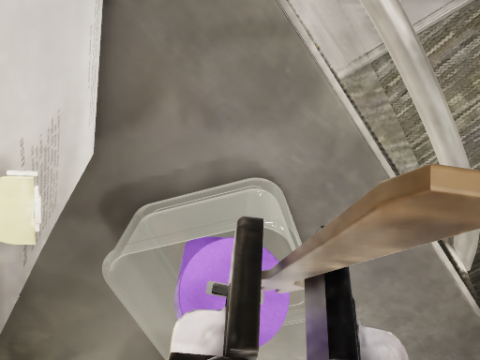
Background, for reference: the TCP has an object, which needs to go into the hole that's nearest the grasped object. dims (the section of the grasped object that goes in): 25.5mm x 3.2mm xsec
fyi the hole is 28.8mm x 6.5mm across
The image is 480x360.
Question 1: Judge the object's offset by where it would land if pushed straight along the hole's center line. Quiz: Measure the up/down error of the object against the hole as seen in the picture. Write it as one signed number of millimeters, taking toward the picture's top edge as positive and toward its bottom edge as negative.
-6.5 mm
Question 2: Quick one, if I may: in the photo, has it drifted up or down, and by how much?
Down, 6.5 mm
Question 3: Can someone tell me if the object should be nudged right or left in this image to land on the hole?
It should be nudged right.
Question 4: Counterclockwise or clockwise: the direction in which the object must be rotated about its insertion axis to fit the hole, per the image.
clockwise
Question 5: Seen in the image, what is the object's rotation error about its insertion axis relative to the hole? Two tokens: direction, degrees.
anticlockwise 3
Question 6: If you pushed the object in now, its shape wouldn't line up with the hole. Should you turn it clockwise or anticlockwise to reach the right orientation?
Turn it clockwise.
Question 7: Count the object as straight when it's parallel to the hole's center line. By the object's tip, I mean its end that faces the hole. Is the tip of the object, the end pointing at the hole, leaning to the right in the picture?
Yes
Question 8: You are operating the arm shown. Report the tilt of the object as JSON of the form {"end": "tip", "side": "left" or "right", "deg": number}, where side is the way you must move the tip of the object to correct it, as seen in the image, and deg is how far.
{"end": "tip", "side": "left", "deg": 5}
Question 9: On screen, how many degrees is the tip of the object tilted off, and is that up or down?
4°, up
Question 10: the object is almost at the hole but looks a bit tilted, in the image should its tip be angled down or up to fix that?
its tip should be angled down.
